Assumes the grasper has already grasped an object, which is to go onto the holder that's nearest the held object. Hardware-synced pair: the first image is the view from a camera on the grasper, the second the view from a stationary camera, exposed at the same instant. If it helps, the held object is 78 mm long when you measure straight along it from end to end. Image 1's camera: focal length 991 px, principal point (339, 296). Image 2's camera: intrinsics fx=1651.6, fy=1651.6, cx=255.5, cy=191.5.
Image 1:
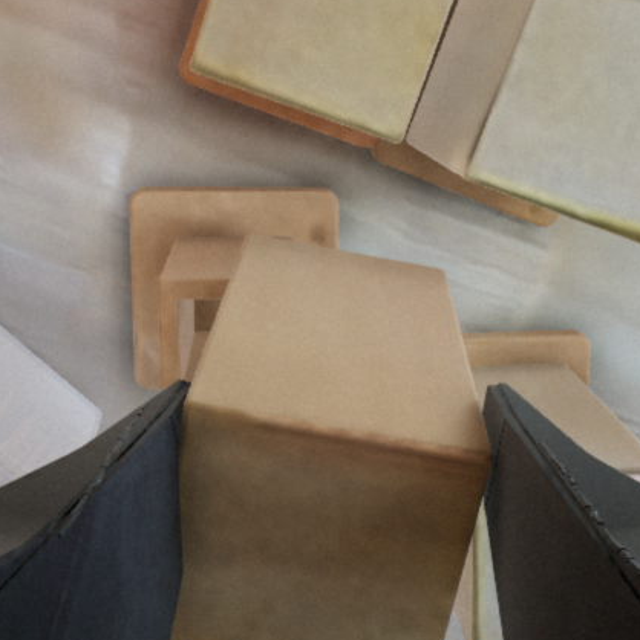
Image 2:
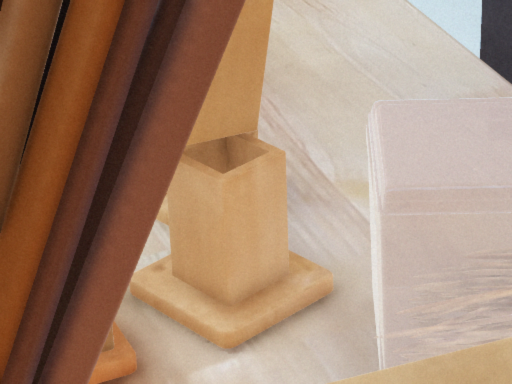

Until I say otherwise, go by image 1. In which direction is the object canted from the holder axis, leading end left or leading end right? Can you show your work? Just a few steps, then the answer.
Leading end at (329, 343)
50 mm back along its center line: (321, 460)
If it were straight, that would be at (350, 430)
The difference has a component of 30.4 px left
At about 6.01 px/mm, that's 30.4 / 6.01 = 5.1 mm
Its rear end leans asin(5.1 / 50) = 6° that way, so its leading end points right
Answer: right
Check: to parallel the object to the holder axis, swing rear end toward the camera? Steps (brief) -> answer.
If it were straight, the object would be seen about 17° from end-on
It's seen about 23° from end-on
Its rear end leans 23 - 17 = 6° away from the camera, so its leading end points toward the camera
Answer: yes
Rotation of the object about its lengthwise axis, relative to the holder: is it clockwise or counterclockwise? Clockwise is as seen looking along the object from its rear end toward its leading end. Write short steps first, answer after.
Across its leading end, its midline runs from (231, 326) to (425, 360)
Matched to the holder, that would run from (230, 341) to (428, 345)
So it's rolled about 9° clockwise
Answer: clockwise
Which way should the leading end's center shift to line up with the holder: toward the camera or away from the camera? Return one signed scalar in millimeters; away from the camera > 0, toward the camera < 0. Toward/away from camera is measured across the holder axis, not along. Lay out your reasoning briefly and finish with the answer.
Image 1: leading end at (329, 343), holder at (230, 346)
Image 2: leading end at (177, 115), holder at (224, 151)
Let g be the gap along the axis, d the offset away from image 1's camera, and s the offset to the right in image 1
s ≈ 21.3 mm
In image 1 it looks -2.4 mm out along the axis: 0.29 g + 0.94 d - 0.16 s = -2.4
In image 2 it looks 13.8 mm out along the axis: 0.88 g + 0.34 d + 0.33 s = 13.8
Solving: g = 8.3 mm, d = -1.5 mm
Answer: 1.5
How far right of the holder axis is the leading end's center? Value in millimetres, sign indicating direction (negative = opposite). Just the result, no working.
21.3
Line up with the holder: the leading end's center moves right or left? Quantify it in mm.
21.3 mm left
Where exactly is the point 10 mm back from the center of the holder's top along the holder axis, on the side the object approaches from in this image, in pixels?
(229, 360)
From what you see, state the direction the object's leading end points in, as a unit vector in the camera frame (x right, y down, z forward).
[0.01, -0.35, 0.94]
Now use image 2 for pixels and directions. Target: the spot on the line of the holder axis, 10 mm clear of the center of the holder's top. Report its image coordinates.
(223, 126)
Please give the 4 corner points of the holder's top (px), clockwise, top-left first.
(162, 152), (226, 122), (287, 151), (222, 182)
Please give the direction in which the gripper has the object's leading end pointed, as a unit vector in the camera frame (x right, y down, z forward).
[-0.11, 0.87, 0.49]
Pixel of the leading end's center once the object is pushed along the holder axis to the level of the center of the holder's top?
(178, 135)
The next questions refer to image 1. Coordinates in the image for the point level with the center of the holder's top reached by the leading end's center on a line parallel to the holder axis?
(326, 332)
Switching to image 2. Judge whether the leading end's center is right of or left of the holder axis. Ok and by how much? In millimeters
16.0 mm left
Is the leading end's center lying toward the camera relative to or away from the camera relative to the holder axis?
away
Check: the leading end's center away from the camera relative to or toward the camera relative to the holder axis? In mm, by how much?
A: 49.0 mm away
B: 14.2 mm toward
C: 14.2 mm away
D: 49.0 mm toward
C
